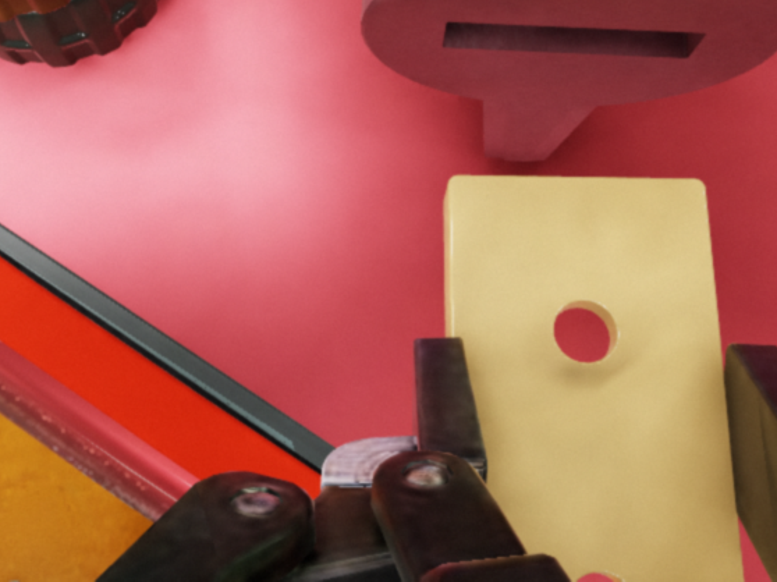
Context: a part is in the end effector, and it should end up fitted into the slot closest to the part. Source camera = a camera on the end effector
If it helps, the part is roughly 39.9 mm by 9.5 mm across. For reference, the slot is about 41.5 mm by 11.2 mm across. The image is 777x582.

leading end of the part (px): (570, 186)
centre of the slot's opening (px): (570, 40)
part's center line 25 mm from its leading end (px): (579, 341)
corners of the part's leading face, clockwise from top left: (448, 173), (705, 177), (687, 198), (443, 194)
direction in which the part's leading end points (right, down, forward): [0.02, -0.94, 0.34]
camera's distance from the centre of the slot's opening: 18.9 cm
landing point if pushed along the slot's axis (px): (571, 40)
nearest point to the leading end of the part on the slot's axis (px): (569, 186)
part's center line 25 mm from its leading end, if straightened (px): (570, 343)
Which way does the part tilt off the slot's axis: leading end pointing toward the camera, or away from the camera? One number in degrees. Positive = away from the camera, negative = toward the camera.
+5
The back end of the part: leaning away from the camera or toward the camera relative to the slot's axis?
toward
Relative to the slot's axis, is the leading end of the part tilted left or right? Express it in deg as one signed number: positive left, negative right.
+3
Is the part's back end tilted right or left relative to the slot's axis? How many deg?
3 degrees right
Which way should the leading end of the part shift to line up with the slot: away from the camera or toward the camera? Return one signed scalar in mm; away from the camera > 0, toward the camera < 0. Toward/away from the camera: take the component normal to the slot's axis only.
0
